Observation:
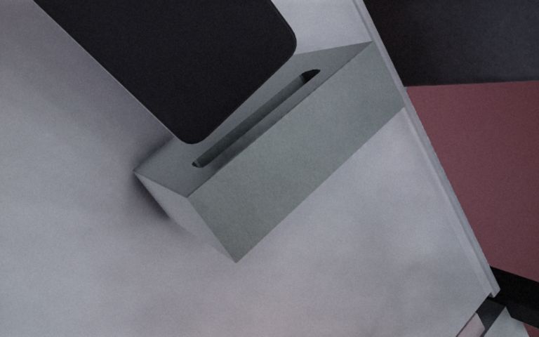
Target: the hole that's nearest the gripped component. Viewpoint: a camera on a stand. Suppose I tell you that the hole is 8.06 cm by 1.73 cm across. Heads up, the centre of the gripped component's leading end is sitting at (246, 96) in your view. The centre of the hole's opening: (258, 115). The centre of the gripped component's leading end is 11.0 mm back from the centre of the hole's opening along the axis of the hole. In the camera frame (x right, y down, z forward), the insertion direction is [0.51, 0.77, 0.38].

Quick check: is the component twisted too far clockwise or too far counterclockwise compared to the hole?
clockwise
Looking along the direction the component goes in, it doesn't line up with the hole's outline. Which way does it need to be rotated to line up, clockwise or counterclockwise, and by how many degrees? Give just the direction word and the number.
counterclockwise 15
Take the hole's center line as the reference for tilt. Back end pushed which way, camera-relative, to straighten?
Away from the camera.
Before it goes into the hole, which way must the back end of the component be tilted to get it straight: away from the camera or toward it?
The back end must be tilted 9° away from the camera.
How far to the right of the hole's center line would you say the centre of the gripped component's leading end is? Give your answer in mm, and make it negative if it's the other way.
0
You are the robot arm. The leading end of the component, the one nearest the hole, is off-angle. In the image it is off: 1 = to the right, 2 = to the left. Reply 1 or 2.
1
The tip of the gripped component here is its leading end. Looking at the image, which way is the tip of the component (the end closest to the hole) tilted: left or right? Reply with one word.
right
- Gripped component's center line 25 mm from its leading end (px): (212, 58)
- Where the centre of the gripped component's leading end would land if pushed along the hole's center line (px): (258, 115)
